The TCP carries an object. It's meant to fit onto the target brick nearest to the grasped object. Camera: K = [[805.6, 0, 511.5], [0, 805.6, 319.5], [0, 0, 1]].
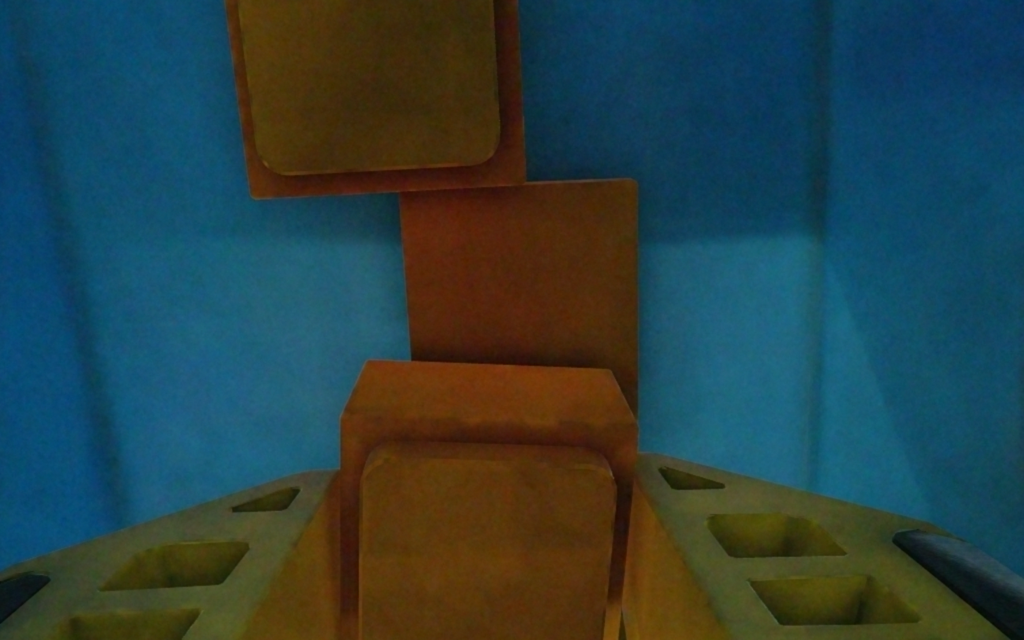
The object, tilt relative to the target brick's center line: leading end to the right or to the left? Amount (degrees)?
Left, 1°
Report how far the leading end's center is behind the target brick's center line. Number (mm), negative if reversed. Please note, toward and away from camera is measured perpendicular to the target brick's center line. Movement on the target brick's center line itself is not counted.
+6.0
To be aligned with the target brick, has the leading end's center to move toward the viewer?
Yes
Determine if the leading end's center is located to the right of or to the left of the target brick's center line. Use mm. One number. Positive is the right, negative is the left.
-6.0
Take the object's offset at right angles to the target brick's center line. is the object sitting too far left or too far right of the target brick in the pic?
too far left
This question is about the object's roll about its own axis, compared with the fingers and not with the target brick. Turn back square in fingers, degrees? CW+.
-5°
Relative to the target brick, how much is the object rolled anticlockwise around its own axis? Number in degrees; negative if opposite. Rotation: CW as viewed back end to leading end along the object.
-5
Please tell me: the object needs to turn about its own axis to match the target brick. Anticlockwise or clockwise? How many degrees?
Anticlockwise, 5°
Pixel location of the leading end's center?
(484, 477)
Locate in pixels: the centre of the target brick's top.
(526, 411)
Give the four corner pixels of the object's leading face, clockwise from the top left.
(364, 358), (612, 368), (593, 585), (363, 579)
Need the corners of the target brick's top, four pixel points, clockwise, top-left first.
(397, 188), (639, 178), (639, 605), (428, 614)
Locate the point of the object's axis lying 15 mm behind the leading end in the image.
(484, 534)
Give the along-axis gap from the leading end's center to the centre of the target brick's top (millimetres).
8.6 mm
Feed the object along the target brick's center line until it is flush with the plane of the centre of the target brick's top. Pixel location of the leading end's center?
(485, 451)
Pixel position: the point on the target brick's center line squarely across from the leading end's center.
(528, 435)
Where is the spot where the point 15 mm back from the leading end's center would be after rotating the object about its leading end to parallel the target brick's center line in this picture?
(481, 533)
